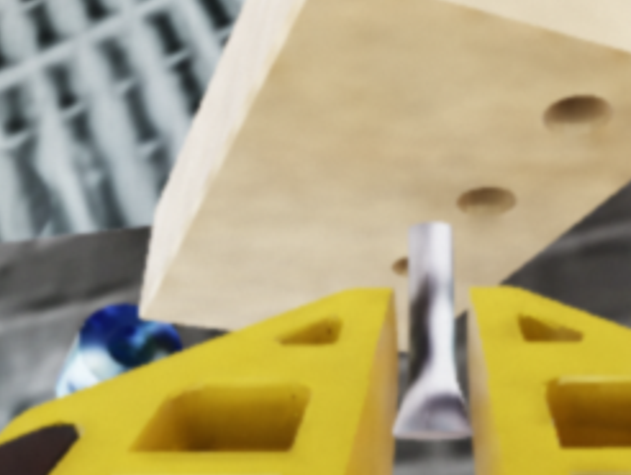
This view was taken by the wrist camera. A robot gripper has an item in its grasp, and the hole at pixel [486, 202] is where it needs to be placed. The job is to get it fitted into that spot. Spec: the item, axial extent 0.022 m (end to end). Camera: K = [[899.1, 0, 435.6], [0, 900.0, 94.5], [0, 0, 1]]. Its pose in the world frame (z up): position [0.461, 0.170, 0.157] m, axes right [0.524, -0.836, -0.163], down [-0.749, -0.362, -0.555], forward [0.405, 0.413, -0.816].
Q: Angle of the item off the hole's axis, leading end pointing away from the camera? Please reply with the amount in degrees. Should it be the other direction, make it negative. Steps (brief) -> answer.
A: If it were straight, the item would be seen about 64° from end-on
It's seen about 72° from end-on
Its tail end leans 72 - 64 = 8° further from the camera, so its leading end points nearer to the camera
Final answer: -8
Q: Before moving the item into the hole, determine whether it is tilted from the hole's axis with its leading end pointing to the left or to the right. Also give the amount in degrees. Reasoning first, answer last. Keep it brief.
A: Leading end at (430, 229)
20 mm back along its center line: (432, 414)
If it were straight, that would be at (434, 409)
The difference has a component of 3.9 px to the left
At about 9.76 px/mm, that's 3.9 / 9.76 = 0.4 mm
Its tail end leans asin(0.4 / 20) = 1° that way, so its leading end points to the right
Final answer: right, 1 deg
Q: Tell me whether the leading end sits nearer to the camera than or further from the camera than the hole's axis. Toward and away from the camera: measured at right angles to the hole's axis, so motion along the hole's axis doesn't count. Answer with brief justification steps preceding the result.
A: Leading end at (430, 229), hole at (486, 202)
Gap along the axis ≈ 7.6 mm
Pushed straight in, it lands at (428, 170)
Its miss has a component of 33.8 px nearer to the camera
Scale that way ≈ 3.94 px/mm
Offset = 33.8 / 3.94 = 8.6 mm
Final answer: nearer
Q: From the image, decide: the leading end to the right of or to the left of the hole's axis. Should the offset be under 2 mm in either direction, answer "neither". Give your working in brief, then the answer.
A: Leading end at (430, 229), hole at (486, 202)
Gap along the axis ≈ 7.6 mm
Pushed straight in, it lands at (428, 170)
Its miss has a component of 56.3 px to the left
Scale that way ≈ 8.18 px/mm
Offset = 56.3 / 8.18 = 6.9 mm
Final answer: left
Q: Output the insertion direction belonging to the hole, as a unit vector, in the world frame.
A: [0.83, 0.55, 0.00]
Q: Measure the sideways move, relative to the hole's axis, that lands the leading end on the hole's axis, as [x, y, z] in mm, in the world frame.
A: [3.2, -4.8, -9.3]
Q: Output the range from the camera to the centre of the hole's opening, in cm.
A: 11.4 cm
